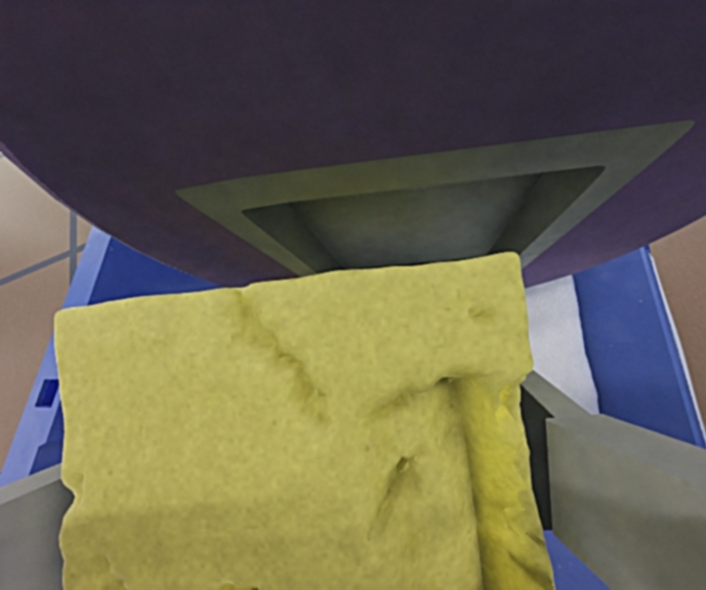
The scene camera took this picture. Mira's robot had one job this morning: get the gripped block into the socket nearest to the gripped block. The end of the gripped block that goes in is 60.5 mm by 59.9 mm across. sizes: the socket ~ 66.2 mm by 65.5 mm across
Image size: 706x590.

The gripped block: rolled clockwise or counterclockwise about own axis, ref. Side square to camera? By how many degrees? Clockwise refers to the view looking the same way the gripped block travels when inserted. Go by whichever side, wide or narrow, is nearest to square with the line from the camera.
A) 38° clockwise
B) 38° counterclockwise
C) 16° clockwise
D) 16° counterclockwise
D

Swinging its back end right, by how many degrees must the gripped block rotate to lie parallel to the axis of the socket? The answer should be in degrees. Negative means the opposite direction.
-4

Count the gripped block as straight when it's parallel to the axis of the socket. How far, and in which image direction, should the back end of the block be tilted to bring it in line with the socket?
4° to the left

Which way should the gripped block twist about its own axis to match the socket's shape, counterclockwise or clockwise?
Counterclockwise

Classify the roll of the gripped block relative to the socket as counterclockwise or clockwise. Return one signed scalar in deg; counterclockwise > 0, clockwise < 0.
-2

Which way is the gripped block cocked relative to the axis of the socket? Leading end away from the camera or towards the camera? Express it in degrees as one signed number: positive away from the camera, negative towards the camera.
-12

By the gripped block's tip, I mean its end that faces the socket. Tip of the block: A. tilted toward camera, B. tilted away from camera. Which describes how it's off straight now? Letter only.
A

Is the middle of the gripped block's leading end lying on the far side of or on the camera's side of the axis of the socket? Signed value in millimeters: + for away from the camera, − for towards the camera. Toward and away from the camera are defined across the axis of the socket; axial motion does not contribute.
-10.7

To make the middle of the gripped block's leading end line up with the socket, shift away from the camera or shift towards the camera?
Away
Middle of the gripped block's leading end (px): (341, 291)
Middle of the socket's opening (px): (414, 261)
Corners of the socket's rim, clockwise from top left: (235, 208), (614, 162), (490, 283), (345, 295)
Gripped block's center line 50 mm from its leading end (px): (364, 498)
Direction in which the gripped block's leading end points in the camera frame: [-0.12, -0.99, 0.05]
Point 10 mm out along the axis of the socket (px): (417, 292)
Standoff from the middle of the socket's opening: 11.7 mm
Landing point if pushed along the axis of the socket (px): (341, 248)
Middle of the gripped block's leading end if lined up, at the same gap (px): (417, 297)
